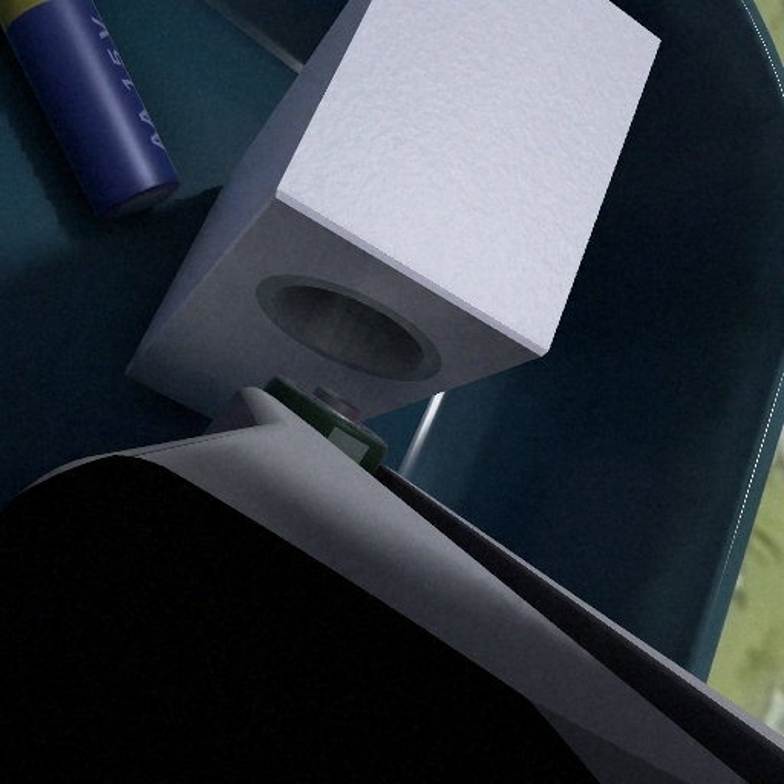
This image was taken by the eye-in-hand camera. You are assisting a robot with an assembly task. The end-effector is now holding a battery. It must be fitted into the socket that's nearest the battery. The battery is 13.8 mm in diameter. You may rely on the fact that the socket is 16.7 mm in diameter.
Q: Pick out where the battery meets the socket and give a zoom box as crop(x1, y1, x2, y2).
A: crop(210, 210, 590, 590)
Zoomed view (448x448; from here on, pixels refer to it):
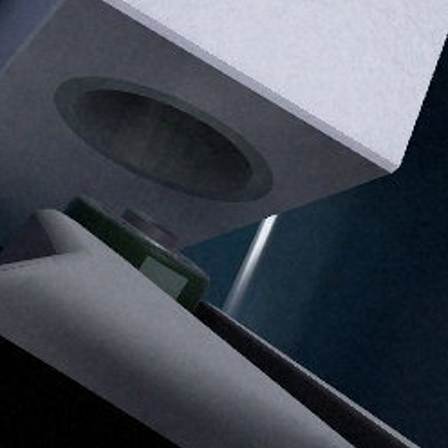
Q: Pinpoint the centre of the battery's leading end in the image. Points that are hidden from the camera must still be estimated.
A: (154, 221)
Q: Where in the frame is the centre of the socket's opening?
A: (162, 143)
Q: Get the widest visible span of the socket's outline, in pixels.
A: 194 px
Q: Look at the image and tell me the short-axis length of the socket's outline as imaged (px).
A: 70 px
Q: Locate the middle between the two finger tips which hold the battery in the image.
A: (89, 316)
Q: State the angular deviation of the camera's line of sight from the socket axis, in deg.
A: 69°
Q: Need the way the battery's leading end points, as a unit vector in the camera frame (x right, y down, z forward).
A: [0.54, -0.84, -0.01]
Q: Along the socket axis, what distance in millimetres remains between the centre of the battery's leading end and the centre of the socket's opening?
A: 7 mm
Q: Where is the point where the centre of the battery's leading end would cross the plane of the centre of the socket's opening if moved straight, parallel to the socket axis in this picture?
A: (183, 154)
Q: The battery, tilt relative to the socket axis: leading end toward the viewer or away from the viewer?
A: Toward
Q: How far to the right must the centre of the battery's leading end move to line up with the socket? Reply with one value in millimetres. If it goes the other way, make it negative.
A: -2
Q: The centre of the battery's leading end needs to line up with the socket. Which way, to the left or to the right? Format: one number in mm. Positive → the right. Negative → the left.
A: -2
